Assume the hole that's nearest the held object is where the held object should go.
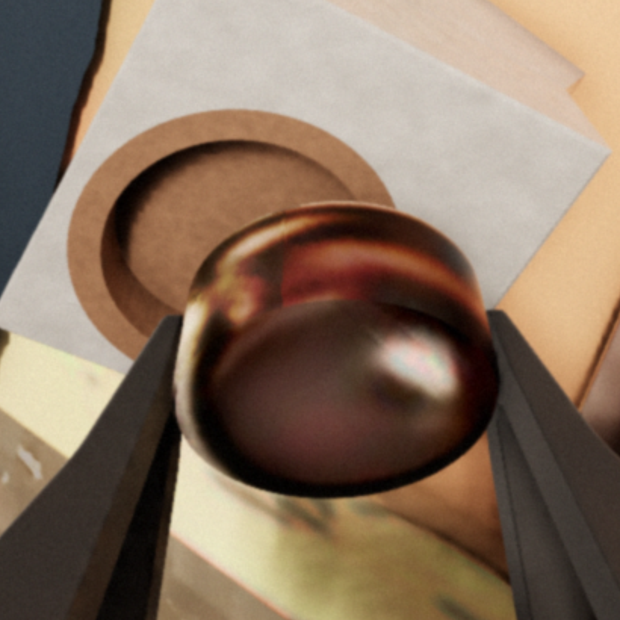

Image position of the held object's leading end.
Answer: [335, 308]
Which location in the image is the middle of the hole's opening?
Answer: [238, 259]
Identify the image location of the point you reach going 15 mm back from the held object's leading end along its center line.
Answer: [337, 381]
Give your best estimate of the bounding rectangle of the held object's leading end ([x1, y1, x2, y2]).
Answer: [188, 199, 479, 398]
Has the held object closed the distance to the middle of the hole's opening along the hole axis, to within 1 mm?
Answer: No
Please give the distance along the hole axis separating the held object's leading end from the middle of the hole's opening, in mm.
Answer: 16.3 mm
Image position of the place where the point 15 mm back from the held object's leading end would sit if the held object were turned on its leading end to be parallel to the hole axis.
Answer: [339, 370]
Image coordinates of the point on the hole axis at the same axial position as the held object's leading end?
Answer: [231, 315]
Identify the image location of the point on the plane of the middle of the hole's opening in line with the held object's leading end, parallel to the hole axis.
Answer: [332, 253]
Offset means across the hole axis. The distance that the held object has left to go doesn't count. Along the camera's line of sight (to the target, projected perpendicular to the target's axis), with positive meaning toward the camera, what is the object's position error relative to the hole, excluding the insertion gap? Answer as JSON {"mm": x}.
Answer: {"mm": 1.5}
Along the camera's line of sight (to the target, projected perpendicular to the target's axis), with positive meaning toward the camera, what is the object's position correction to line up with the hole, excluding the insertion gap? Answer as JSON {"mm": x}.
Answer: {"mm": -1.5}
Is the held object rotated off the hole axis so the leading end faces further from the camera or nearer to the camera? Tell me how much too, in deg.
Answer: Nearer, 10 deg
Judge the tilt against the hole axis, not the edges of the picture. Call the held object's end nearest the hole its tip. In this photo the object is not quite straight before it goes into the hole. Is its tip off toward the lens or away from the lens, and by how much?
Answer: Toward the lens, 10°
